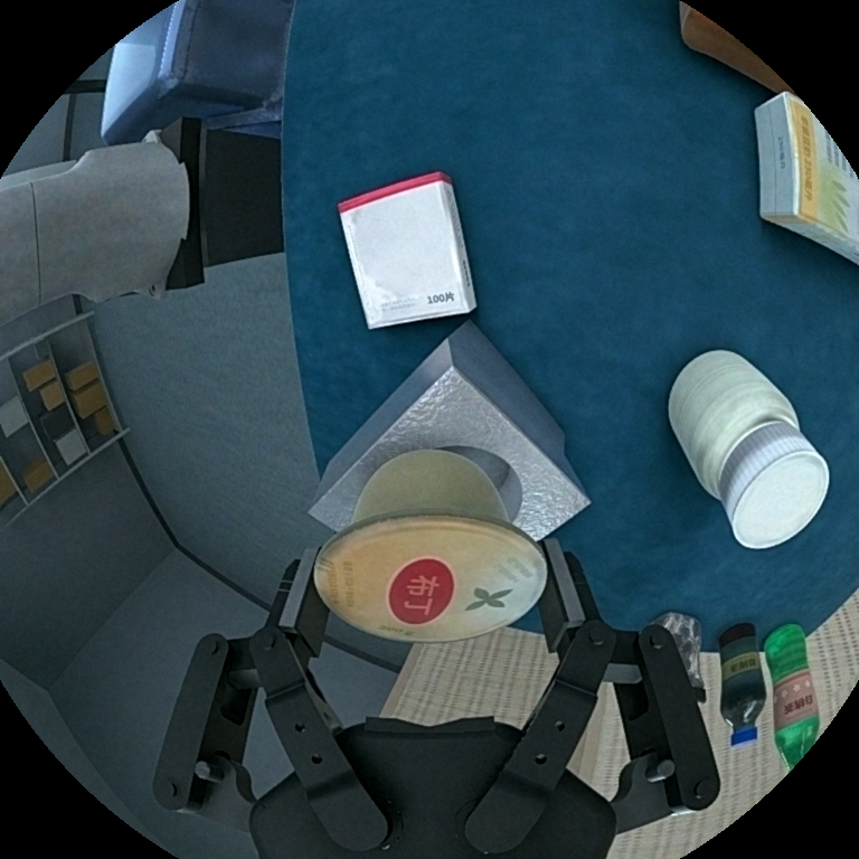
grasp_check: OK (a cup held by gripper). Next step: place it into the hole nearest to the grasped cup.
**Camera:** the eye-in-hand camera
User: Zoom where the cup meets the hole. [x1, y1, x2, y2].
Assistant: [240, 330, 560, 650]
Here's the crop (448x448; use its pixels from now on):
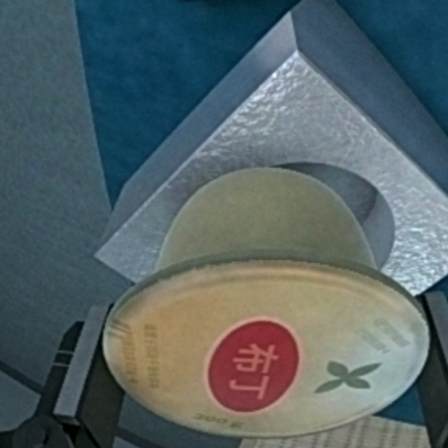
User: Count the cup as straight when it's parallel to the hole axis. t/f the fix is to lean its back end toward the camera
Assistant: true
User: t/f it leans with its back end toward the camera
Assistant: false
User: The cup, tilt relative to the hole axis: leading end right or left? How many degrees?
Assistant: left, 0.7°
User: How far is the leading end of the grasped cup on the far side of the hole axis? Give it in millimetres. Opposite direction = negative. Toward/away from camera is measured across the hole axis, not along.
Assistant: -7.9
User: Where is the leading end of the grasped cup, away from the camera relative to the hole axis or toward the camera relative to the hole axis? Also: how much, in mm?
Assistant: toward, 7.9 mm
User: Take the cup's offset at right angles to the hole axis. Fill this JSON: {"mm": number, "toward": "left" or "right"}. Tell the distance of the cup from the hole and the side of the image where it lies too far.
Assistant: {"mm": 11.2, "toward": "left"}
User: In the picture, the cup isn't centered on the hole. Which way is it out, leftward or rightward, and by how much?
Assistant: Leftward, 11.2 mm
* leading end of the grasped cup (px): (265, 236)
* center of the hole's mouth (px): (300, 244)
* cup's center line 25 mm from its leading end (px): (265, 297)
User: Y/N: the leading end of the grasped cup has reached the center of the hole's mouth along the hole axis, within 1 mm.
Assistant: no
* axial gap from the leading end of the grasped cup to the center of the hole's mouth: 4.8 mm
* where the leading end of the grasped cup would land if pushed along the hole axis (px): (265, 227)
